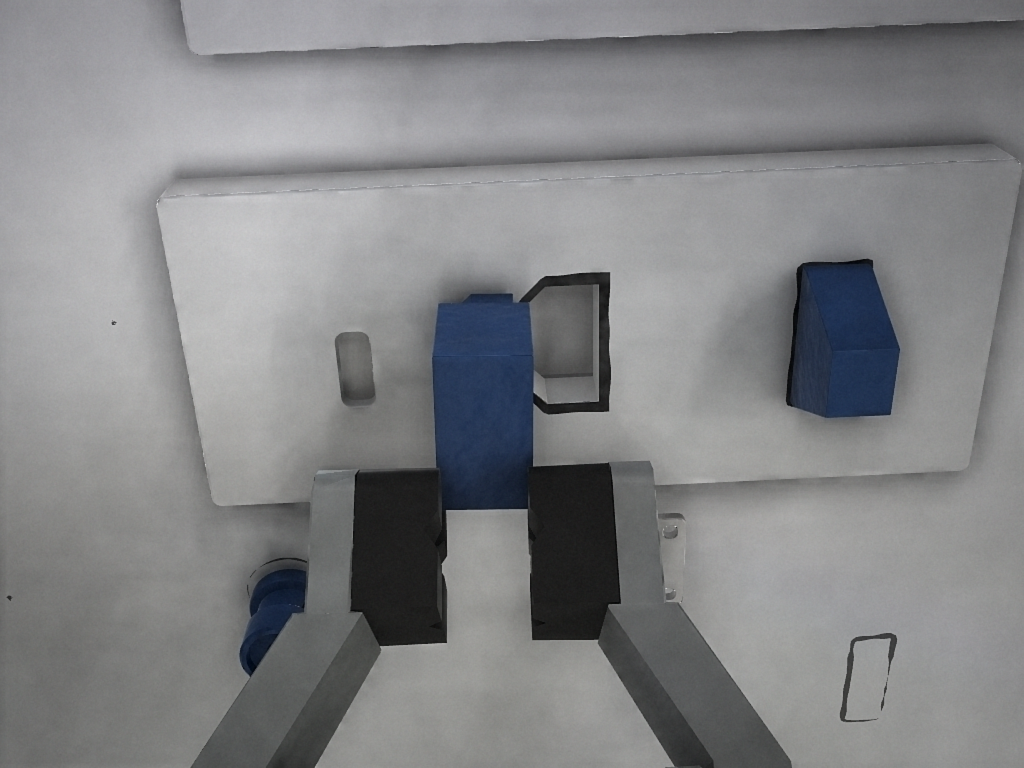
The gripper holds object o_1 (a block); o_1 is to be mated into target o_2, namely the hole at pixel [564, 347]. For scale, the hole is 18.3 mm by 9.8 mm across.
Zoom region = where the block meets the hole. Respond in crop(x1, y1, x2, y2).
crop(270, 150, 670, 550)
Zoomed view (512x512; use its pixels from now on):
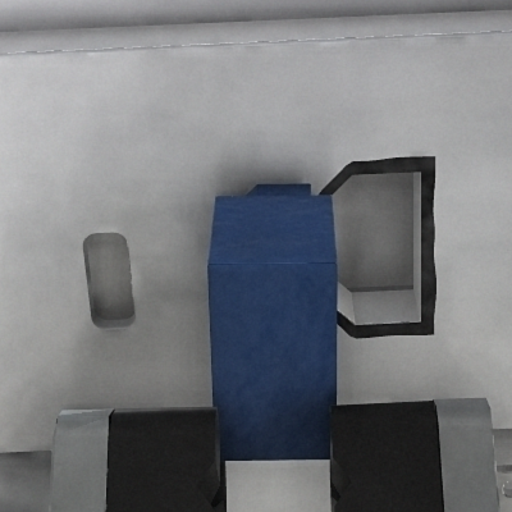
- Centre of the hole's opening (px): (376, 252)
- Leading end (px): (275, 254)
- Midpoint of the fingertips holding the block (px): (275, 412)
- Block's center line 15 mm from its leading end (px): (274, 317)
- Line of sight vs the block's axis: 24°
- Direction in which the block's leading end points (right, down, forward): [-0.02, -0.44, 0.90]
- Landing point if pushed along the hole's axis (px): (275, 250)
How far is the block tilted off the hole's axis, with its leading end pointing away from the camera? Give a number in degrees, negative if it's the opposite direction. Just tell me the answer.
1
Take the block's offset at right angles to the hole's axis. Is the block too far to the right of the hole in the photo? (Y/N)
N
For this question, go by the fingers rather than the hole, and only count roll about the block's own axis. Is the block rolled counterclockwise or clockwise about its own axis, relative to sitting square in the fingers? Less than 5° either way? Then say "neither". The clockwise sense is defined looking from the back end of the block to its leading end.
neither
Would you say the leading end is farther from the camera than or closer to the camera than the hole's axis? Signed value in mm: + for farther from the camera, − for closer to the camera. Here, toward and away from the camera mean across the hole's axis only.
-1.5
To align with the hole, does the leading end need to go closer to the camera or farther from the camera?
Farther
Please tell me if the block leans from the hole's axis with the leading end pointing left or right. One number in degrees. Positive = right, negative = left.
1
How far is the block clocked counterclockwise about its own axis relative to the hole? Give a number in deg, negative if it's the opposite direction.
-2
